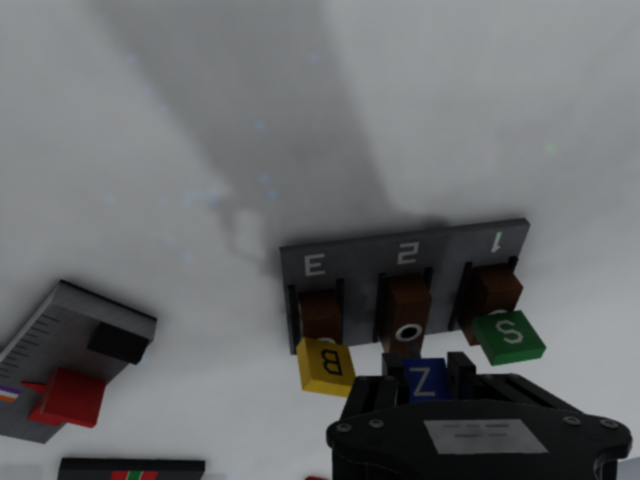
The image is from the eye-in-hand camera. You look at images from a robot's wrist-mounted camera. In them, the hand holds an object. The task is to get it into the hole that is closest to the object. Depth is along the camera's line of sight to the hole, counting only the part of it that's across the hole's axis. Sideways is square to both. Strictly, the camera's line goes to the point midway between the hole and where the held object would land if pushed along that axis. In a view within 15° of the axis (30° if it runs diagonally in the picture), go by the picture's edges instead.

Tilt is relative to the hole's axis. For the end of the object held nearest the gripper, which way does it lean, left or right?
left
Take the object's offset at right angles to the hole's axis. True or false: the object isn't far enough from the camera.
False
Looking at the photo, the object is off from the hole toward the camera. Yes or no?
No
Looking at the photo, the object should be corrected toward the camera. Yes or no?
Yes
